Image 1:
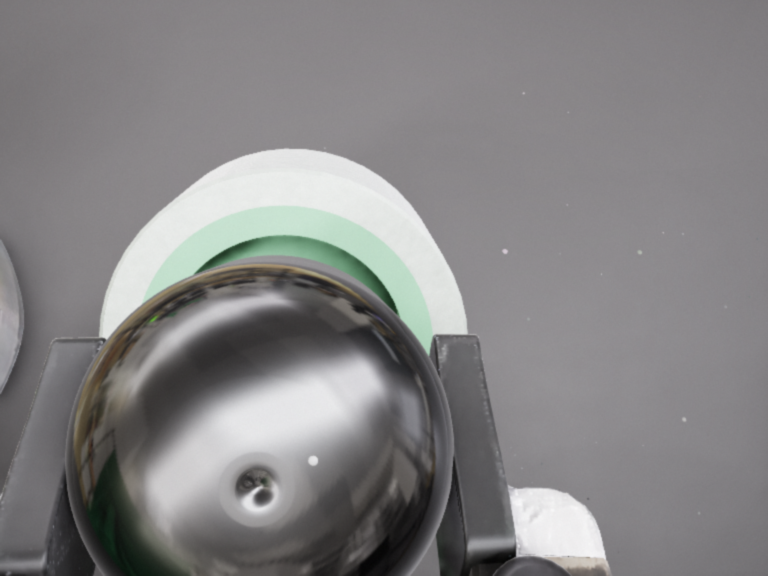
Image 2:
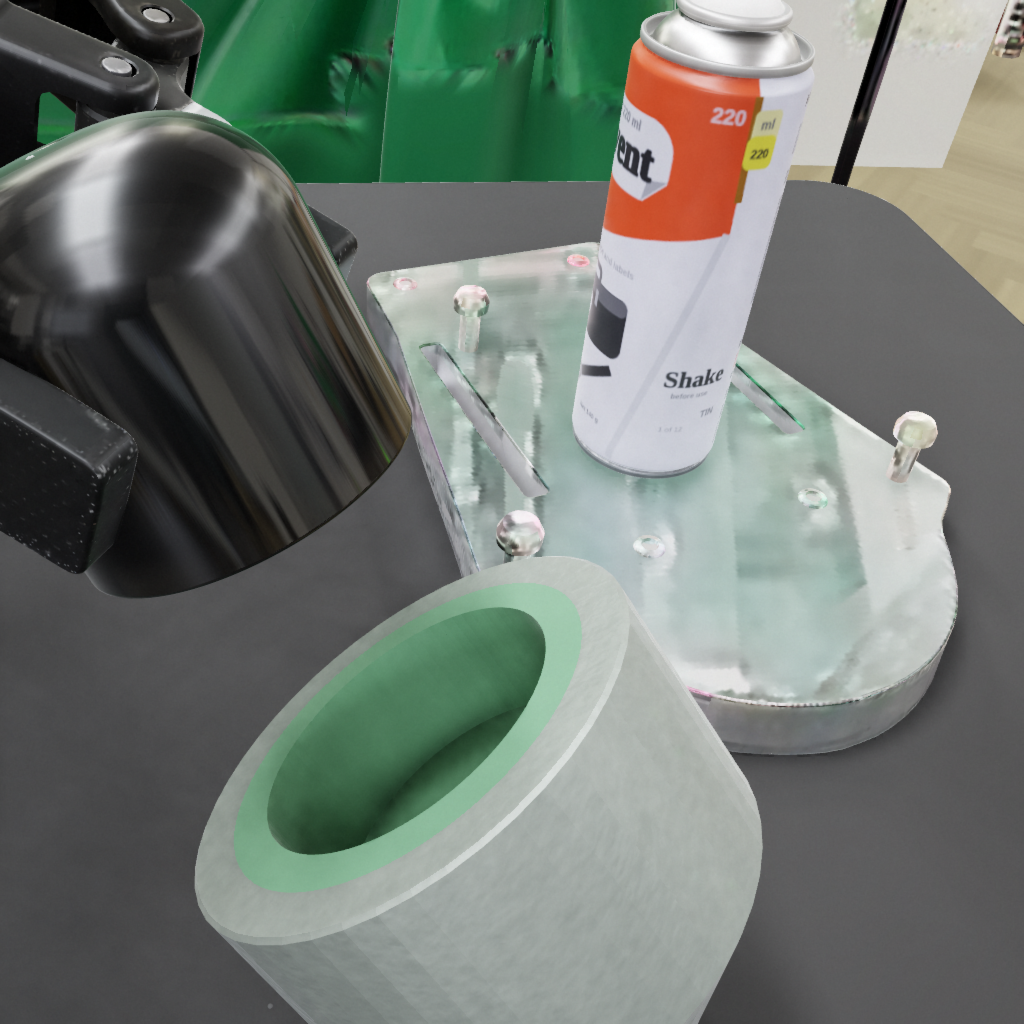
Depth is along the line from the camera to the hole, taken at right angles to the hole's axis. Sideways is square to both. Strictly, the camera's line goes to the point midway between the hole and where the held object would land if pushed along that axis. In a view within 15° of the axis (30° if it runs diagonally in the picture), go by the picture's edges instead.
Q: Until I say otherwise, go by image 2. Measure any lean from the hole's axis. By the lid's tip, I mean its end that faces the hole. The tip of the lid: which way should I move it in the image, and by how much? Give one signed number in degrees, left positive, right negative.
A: -6°

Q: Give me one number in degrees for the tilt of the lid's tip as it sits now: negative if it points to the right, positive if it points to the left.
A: +6°

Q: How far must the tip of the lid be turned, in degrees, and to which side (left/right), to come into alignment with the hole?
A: 6 degrees, right

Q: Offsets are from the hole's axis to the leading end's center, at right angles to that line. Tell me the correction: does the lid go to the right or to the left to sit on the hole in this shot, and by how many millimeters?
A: To the left, 4 millimeters

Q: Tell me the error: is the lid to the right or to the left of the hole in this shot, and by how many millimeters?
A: To the right, 4 millimeters

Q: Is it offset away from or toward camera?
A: Toward

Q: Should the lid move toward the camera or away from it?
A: away

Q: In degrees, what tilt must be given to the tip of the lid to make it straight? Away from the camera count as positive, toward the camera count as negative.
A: -10°

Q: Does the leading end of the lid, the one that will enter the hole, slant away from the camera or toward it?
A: away
